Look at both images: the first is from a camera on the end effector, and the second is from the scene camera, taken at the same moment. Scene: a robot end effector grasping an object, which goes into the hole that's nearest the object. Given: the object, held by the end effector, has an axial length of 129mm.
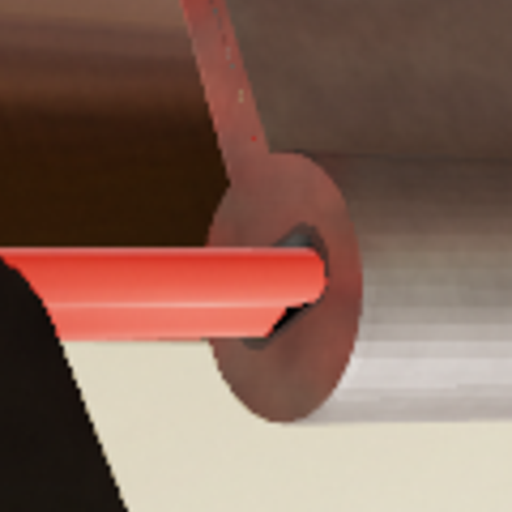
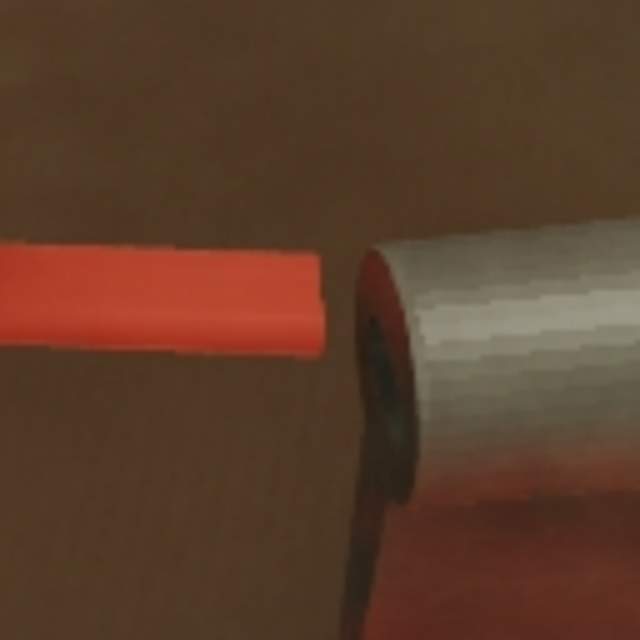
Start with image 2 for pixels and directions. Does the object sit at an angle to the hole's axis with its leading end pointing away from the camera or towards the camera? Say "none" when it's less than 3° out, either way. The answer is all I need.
none
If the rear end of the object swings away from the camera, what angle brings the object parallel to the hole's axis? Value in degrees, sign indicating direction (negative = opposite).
-1
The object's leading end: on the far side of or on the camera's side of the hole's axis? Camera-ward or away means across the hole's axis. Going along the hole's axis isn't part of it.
Far side
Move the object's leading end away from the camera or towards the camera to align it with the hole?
Towards
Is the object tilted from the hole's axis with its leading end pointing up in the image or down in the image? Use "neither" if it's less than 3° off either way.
Down
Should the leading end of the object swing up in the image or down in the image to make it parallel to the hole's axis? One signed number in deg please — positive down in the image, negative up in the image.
-8
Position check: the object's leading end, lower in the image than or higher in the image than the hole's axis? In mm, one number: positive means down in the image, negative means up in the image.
-4.3
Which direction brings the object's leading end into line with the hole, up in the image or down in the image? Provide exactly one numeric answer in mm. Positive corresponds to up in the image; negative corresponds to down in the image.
-4.3
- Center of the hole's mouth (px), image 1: (279, 287)
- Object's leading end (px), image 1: (282, 292)
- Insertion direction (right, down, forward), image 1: [0.83, 0.03, 0.56]
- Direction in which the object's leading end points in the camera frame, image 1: [0.74, 0.02, 0.67]
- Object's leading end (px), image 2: (318, 304)
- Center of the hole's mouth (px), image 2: (384, 376)
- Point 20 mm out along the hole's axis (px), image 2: (18, 411)
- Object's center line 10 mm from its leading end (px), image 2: (135, 297)
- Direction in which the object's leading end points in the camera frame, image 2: [0.99, 0.04, -0.10]
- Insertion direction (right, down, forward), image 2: [0.99, -0.10, -0.07]
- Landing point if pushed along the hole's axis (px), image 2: (373, 299)
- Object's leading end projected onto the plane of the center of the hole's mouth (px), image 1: (329, 293)
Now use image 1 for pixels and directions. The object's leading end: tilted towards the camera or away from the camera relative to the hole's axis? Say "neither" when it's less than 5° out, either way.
Away
